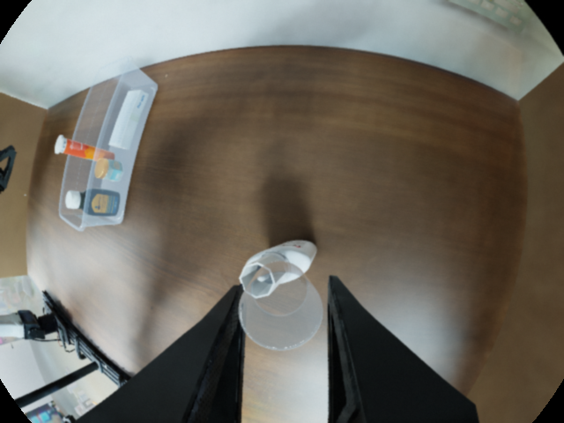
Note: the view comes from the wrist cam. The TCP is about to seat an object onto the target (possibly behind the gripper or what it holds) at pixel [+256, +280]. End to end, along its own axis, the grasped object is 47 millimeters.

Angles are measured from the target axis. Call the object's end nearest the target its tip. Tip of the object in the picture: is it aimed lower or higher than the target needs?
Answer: lower

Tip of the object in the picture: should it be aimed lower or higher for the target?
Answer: higher

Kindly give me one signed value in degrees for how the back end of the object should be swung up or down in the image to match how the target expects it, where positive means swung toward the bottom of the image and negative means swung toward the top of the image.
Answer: +6°

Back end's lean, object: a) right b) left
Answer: a

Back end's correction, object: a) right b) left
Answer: b

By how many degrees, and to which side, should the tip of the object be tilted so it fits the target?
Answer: 14° to the right

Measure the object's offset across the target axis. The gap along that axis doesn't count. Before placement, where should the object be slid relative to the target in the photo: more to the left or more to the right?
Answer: It should be slid more to the left.

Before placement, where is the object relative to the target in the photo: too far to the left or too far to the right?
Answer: It's too far to the right.

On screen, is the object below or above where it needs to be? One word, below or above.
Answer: above
